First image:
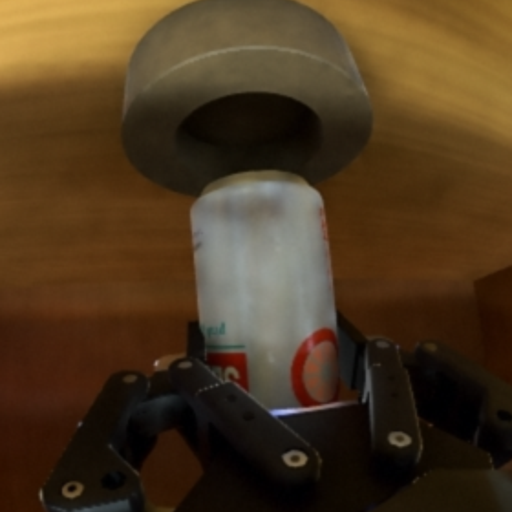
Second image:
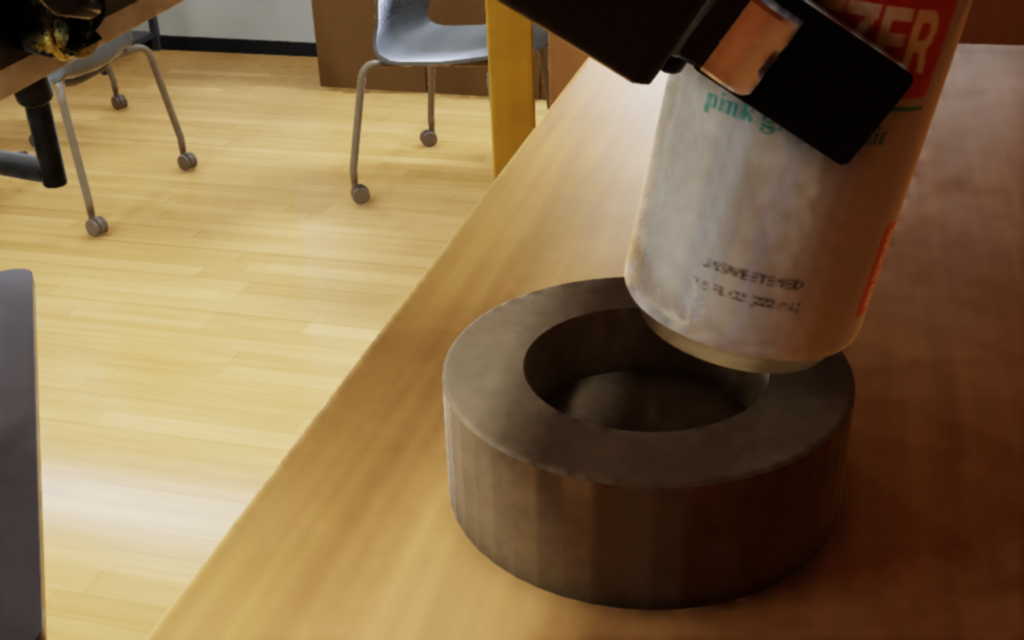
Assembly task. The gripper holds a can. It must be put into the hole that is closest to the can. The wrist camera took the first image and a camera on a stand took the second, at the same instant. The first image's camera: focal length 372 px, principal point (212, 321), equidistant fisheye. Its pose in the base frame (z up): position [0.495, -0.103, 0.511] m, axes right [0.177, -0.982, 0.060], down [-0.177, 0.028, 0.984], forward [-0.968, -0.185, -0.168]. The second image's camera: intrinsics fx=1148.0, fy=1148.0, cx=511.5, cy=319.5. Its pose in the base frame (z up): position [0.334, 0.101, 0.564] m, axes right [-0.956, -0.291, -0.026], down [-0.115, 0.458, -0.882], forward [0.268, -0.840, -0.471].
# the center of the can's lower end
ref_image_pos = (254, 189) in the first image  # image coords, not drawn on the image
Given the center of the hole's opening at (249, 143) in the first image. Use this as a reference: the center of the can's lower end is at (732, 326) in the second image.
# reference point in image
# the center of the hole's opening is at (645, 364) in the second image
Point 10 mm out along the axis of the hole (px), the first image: (252, 163)
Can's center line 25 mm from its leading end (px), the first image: (260, 243)
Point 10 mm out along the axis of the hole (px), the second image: (646, 328)
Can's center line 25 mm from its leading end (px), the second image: (758, 233)
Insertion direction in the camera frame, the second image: [0.03, 0.88, 0.47]
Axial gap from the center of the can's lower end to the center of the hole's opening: 9.9 mm
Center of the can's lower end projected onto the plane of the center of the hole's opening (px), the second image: (729, 361)
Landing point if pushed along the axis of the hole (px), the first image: (252, 170)
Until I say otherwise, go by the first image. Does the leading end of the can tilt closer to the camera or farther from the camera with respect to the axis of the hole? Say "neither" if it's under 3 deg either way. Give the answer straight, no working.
Closer
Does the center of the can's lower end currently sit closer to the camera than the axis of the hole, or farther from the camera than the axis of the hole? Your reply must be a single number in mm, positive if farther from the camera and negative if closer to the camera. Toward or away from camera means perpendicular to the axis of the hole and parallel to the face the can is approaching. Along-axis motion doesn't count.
21.2
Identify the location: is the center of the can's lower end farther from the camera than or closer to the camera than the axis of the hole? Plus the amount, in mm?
21.2 mm farther
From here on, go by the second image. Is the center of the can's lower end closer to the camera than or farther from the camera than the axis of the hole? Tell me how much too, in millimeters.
3.9 mm farther
